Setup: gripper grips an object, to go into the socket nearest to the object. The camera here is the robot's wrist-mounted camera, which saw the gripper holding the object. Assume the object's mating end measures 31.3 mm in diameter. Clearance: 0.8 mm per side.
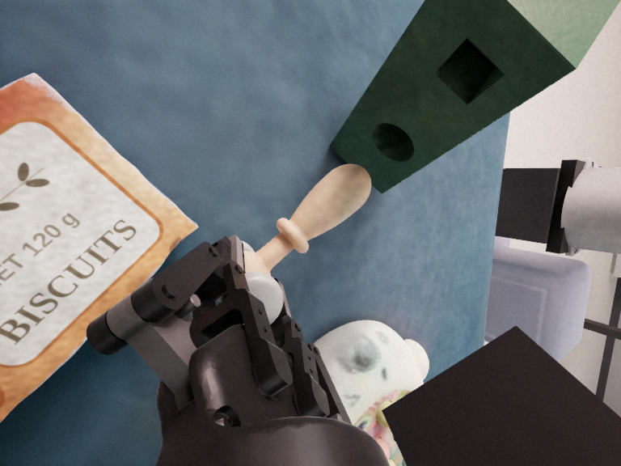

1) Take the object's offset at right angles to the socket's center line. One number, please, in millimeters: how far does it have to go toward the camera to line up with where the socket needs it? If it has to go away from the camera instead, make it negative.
+4 mm
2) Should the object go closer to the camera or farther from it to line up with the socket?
Closer
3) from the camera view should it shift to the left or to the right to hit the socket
to the right
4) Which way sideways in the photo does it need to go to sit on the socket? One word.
right
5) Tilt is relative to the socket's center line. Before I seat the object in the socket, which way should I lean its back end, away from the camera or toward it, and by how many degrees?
Toward the camera, by 8 degrees.
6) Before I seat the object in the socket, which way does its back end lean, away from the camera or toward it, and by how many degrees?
Away from the camera, by 8 degrees.
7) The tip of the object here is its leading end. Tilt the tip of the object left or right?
Left
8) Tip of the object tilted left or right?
Right
